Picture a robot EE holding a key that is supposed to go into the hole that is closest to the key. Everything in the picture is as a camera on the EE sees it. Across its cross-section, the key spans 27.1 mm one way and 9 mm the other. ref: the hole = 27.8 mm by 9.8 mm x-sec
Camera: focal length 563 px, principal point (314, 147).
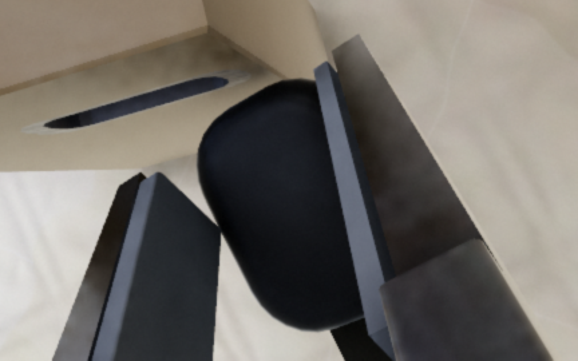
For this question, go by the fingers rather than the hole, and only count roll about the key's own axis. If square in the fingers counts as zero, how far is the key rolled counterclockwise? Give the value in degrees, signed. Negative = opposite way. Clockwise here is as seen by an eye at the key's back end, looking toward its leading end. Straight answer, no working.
5.5
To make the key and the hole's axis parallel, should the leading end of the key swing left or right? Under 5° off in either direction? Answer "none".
right
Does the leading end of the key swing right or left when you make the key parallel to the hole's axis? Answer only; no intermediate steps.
right
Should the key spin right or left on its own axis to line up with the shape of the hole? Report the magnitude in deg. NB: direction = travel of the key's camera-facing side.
right, 10.1°
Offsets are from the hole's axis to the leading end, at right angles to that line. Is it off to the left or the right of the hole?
right
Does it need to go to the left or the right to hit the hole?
left
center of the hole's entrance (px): (137, 104)
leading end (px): (251, 96)
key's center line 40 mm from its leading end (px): (372, 340)
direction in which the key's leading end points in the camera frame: [-0.45, -0.89, 0.02]
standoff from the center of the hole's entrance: 3 mm
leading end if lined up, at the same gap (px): (141, 122)
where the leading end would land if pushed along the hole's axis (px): (246, 78)
